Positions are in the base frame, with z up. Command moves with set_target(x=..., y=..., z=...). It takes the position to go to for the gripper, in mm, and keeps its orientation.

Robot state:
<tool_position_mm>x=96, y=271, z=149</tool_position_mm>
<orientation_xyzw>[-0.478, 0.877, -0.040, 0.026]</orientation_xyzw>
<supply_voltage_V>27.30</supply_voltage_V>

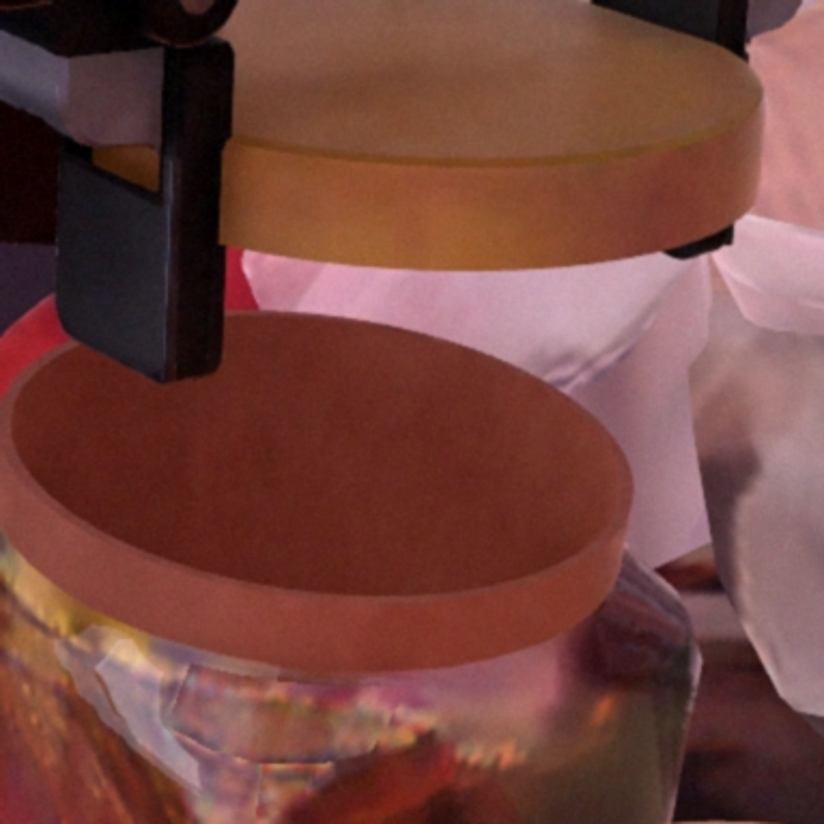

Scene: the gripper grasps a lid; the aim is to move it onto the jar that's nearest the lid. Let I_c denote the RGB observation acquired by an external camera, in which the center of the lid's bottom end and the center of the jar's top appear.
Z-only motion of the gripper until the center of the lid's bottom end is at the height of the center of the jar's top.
set_target(x=96, y=271, z=114)

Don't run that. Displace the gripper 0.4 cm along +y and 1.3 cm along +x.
set_target(x=109, y=275, z=149)
